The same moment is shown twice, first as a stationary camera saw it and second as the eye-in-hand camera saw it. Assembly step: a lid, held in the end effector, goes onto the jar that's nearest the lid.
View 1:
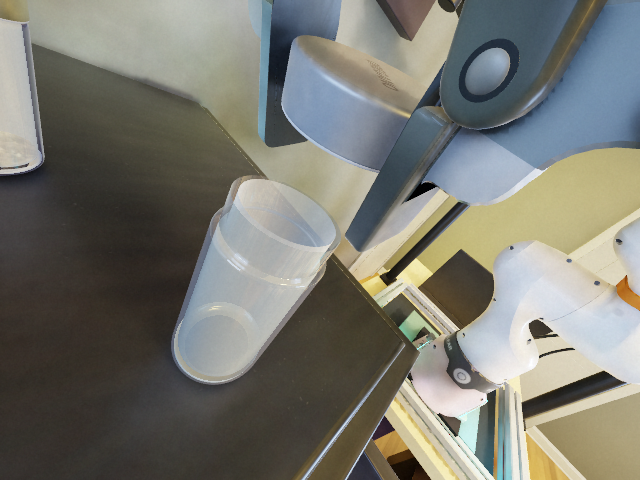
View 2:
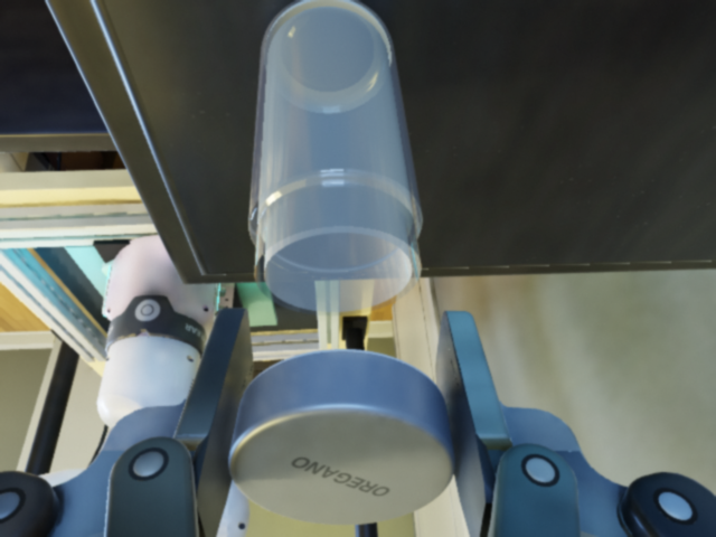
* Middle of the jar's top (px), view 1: [277, 236]
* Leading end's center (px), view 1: [356, 127]
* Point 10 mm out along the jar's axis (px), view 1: [288, 214]
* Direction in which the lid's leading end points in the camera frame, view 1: [-0.32, 0.61, 0.72]
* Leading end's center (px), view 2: [343, 416]
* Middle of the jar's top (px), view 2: [336, 236]
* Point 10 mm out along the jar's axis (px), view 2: [337, 270]
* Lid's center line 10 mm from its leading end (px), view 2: [342, 459]
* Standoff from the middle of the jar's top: 43 mm
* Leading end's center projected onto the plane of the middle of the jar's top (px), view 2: [336, 254]
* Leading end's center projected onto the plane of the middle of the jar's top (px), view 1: [292, 234]

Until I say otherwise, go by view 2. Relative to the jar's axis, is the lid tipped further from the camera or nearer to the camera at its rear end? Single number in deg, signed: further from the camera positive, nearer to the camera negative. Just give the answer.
-18

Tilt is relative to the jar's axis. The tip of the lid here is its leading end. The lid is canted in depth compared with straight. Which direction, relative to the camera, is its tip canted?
Away from the camera

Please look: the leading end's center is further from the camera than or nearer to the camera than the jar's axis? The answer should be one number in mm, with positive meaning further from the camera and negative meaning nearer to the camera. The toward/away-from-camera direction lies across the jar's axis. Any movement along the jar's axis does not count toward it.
+8

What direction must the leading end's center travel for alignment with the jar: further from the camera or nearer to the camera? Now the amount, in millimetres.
8 mm nearer

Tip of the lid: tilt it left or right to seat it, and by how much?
Left by 3°
